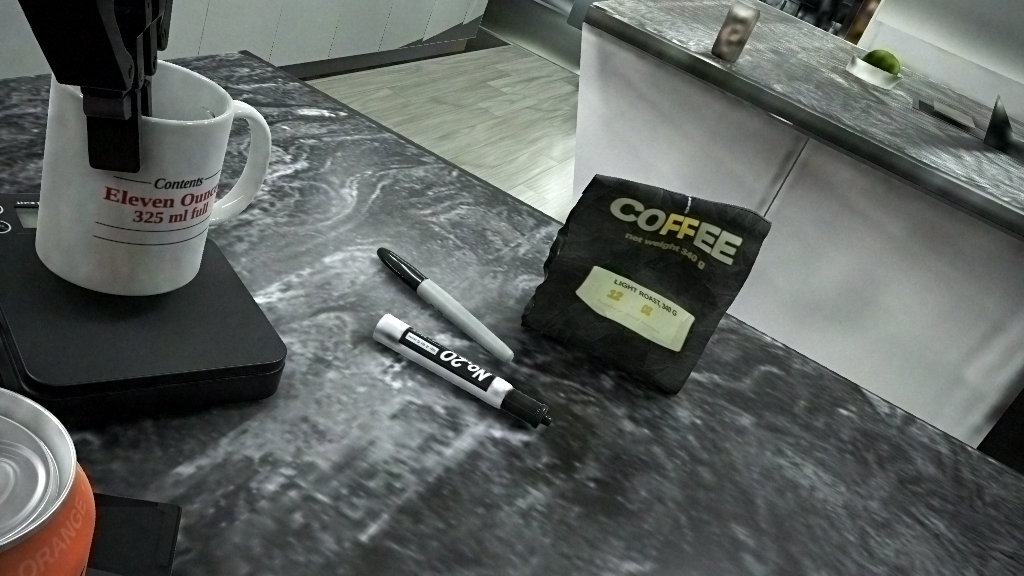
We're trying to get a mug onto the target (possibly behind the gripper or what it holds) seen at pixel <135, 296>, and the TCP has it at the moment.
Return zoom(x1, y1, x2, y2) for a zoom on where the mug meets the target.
zoom(0, 76, 500, 576)
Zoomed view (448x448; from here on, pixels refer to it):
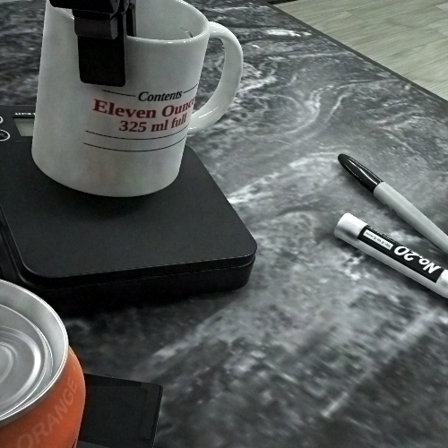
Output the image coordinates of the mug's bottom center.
[107, 160]
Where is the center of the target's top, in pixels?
[121, 197]
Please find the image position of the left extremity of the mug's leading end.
[32, 148]
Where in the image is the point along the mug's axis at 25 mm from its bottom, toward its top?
[113, 123]
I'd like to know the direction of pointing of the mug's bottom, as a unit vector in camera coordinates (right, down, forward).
[-0.33, 0.83, 0.44]
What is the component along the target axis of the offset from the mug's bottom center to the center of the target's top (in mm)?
15
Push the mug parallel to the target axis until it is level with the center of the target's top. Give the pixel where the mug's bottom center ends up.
[103, 181]
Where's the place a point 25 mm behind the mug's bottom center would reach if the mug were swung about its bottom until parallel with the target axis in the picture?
[114, 124]
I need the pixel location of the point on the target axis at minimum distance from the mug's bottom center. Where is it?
[125, 177]
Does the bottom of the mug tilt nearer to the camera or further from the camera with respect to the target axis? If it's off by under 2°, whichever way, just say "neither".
neither
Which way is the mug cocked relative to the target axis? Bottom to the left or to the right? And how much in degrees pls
1° right
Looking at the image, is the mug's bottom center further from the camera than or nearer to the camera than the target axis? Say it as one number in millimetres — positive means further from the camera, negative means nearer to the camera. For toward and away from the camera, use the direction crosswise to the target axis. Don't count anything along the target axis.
15
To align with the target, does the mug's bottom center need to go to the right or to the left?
right
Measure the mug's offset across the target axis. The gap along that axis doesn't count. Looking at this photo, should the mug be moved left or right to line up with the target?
It should be moved right.
